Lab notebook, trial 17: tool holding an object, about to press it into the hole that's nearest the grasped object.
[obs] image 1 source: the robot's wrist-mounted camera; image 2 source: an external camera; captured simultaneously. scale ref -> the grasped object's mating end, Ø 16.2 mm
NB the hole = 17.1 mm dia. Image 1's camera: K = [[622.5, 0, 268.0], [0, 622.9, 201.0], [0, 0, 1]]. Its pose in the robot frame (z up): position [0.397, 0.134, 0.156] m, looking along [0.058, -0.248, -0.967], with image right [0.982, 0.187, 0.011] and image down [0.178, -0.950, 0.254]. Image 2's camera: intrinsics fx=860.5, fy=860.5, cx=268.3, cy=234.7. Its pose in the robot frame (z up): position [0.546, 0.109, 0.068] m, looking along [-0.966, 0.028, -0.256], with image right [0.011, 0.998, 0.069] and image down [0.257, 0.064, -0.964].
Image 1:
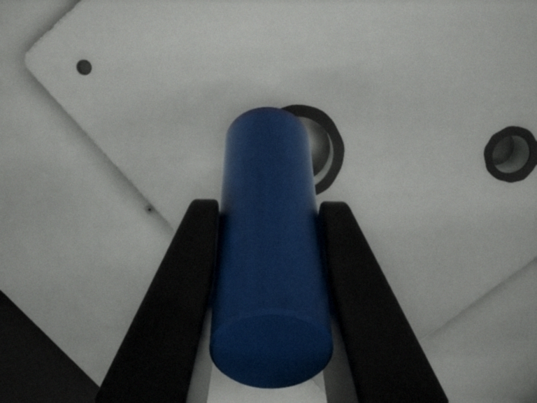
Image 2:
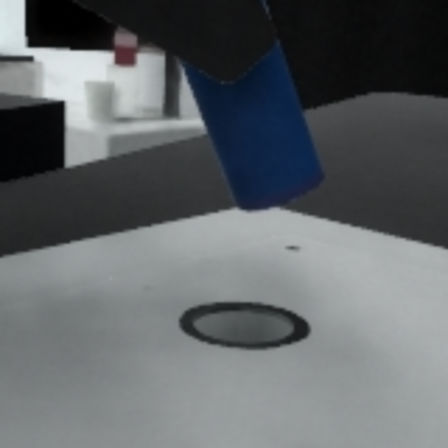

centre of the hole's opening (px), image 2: (243, 323)
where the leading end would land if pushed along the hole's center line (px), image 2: (271, 309)

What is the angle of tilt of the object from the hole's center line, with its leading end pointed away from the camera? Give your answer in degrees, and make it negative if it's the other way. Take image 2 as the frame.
5

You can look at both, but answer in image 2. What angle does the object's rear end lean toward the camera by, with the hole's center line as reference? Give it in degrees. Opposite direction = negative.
5

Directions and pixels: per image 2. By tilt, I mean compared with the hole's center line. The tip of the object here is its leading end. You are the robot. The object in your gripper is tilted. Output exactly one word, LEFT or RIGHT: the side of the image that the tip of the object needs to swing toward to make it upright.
LEFT

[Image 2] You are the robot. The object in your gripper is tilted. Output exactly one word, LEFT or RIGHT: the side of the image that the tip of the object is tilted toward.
RIGHT
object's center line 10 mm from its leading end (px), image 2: (261, 138)
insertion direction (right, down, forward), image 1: [-0.01, -0.25, 0.97]
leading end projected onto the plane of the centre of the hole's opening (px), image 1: (266, 127)

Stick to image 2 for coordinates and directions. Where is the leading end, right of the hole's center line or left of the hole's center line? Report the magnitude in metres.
0.0047 m right
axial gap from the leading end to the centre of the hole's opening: 0.0213 m
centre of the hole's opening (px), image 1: (295, 154)
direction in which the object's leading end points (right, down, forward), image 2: [0.32, 0.89, 0.32]
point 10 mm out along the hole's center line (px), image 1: (298, 162)
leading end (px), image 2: (280, 192)
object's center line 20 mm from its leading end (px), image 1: (268, 207)
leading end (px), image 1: (267, 142)

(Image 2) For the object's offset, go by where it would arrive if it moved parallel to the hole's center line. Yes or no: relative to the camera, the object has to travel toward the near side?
Yes

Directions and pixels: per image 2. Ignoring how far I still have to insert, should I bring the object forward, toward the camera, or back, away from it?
I should bring it forward.
